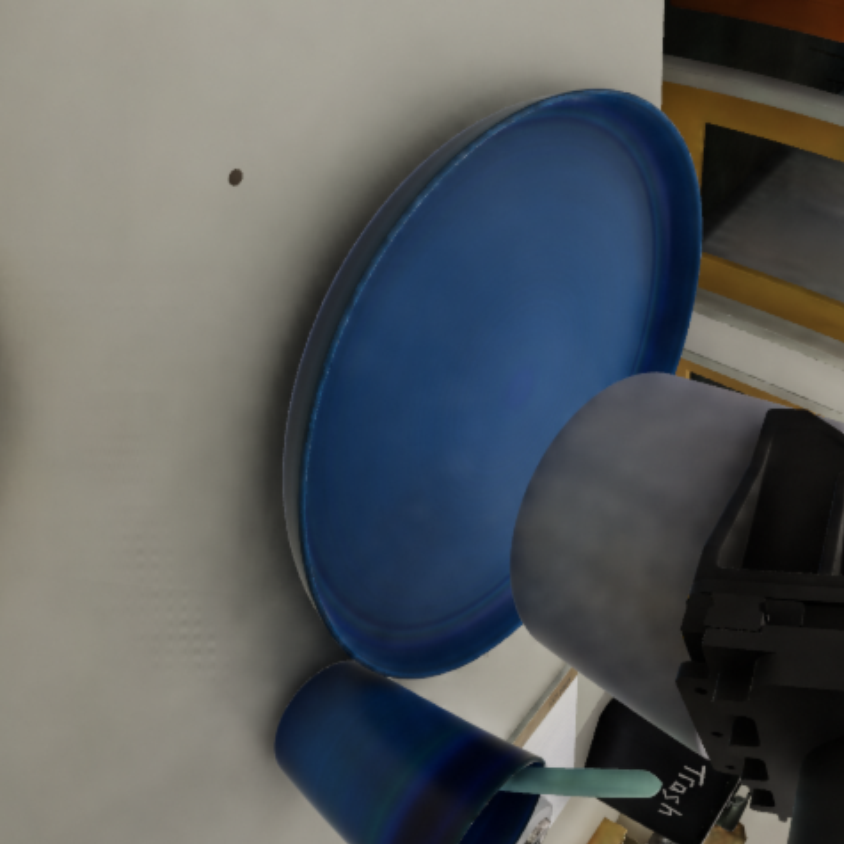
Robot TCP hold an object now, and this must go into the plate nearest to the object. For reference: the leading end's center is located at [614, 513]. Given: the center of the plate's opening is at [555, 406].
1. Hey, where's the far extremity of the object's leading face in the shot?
[675, 535]
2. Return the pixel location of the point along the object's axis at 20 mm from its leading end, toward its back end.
[654, 533]
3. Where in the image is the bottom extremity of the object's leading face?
[558, 639]
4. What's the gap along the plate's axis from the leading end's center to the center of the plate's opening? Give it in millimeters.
38 mm
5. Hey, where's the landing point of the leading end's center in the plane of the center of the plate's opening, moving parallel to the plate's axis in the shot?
[534, 472]
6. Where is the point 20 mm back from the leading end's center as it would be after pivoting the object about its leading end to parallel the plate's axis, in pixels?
[659, 535]
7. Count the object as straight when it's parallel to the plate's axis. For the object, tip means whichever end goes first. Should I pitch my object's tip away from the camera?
No.
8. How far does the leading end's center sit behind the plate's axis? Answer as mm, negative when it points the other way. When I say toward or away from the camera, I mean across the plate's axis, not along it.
9
